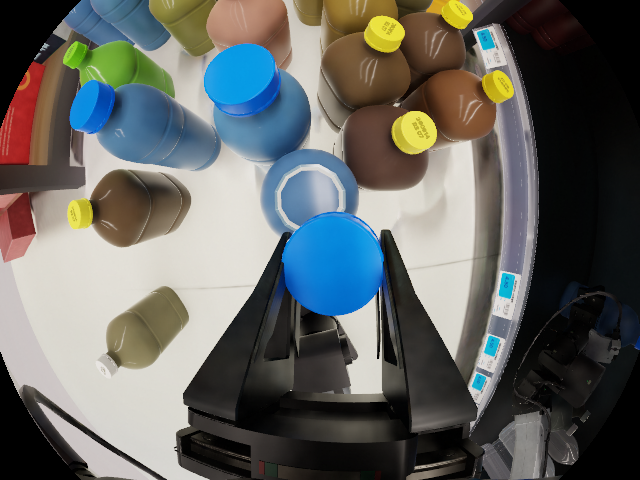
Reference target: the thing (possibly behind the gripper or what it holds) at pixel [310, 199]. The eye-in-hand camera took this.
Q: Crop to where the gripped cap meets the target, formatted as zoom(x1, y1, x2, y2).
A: zoom(220, 90, 490, 360)
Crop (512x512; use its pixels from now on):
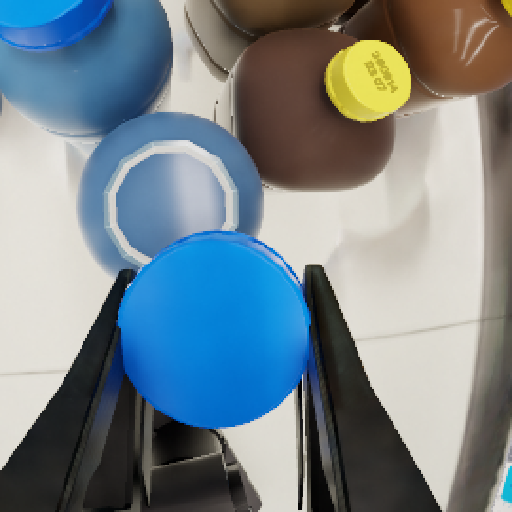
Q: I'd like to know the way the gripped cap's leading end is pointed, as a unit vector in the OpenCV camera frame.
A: [0.14, -0.15, 0.98]
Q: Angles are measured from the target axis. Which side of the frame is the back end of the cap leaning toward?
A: Left
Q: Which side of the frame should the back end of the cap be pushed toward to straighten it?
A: Right
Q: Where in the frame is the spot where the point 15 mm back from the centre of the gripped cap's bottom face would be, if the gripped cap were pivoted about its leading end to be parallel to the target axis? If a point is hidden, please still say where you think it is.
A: (226, 337)
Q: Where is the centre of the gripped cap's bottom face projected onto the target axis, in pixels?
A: (171, 208)
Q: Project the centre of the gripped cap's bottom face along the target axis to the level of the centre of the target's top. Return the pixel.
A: (213, 307)
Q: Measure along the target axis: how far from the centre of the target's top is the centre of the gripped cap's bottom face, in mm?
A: Unclear when looking along the axis: roughly 2 to 15 mm. A side view would help.
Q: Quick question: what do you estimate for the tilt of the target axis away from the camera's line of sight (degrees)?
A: 1°
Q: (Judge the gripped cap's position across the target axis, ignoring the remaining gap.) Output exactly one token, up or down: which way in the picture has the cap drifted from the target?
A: down
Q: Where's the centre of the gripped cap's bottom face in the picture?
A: (218, 319)
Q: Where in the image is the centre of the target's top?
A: (170, 208)
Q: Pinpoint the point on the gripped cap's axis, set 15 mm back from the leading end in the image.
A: (213, 335)
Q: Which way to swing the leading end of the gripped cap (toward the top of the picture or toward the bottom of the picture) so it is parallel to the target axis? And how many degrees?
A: up, 2°
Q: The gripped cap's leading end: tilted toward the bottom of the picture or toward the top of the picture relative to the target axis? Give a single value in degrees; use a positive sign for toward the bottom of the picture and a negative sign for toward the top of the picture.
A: 2
